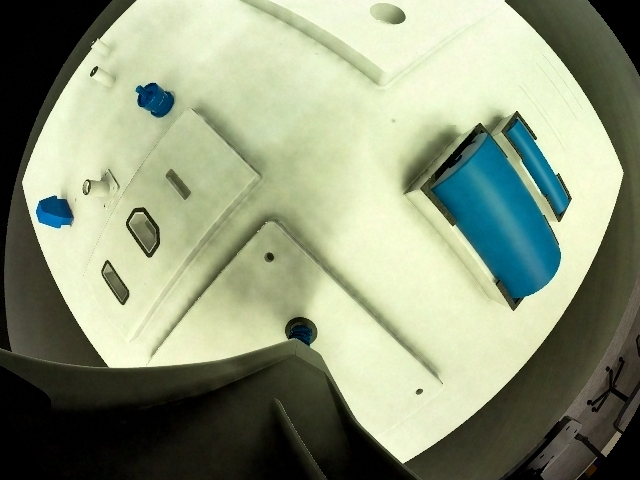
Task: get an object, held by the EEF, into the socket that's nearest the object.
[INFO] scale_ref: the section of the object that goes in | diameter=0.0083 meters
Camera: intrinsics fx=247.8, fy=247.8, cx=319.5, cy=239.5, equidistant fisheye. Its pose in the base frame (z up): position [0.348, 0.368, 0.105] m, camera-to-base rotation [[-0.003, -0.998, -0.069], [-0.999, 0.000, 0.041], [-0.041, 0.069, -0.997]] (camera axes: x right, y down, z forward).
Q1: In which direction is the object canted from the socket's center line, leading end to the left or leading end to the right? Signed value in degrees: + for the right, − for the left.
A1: -1.1
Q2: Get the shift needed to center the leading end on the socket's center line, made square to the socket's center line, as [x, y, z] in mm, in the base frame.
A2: [0.0, 0.1, 0.0]
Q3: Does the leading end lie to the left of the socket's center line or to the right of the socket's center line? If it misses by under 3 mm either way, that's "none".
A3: none
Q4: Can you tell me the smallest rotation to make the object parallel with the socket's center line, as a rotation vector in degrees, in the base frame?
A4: [0, 4, 0]
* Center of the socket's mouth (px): (301, 332)
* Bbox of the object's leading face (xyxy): [290, 324, 311, 342]
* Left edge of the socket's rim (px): (290, 329)
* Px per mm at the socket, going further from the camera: 2.2
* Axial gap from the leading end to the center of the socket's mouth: 1.3 mm
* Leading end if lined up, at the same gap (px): (300, 333)
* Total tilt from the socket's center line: 3.6°
